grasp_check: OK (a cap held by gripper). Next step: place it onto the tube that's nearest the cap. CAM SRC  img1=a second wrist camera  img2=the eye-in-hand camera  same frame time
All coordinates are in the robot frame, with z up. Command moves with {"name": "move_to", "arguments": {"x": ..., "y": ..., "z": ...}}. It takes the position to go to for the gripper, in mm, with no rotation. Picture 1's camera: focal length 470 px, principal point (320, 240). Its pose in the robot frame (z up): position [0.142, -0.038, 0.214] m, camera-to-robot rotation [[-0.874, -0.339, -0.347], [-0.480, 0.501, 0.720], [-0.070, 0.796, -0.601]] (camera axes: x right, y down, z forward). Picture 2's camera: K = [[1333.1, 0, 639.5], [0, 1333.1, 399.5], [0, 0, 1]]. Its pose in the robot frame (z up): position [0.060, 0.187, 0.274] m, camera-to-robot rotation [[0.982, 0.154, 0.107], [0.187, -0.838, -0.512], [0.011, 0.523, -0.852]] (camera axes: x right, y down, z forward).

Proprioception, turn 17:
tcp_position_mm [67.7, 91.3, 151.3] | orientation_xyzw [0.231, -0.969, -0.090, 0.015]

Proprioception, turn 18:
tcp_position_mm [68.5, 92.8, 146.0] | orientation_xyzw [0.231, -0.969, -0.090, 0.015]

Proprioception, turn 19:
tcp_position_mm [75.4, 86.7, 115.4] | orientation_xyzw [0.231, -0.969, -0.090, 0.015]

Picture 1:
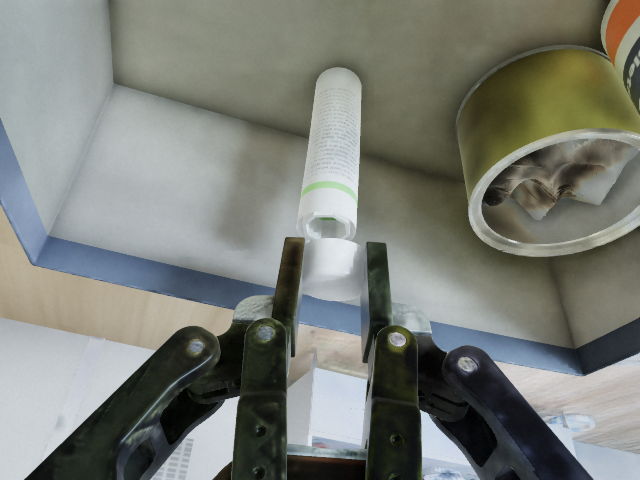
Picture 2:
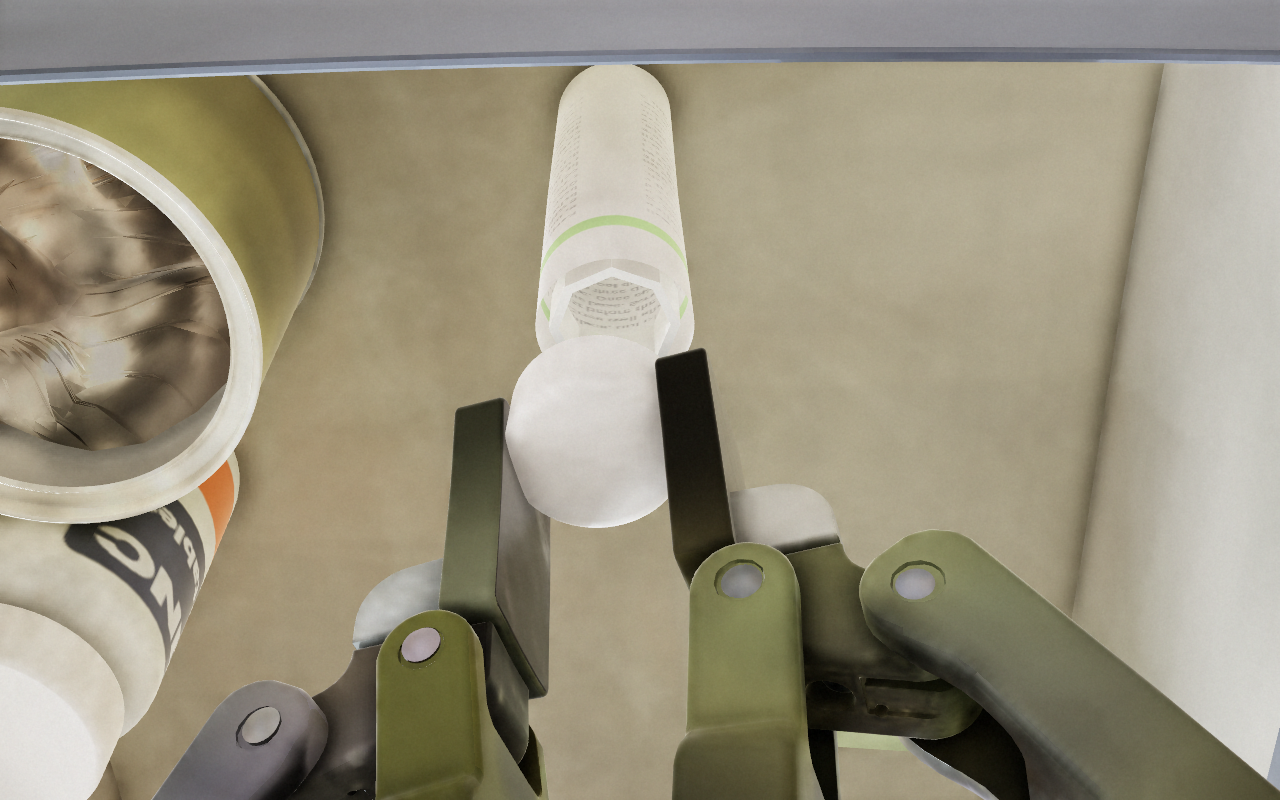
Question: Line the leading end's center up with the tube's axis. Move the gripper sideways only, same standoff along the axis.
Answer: {"name": "move_to", "arguments": {"x": 76.7, "y": 92.5, "z": 115.4}}
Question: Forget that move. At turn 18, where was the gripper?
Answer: [68.5, 92.8, 146.0]
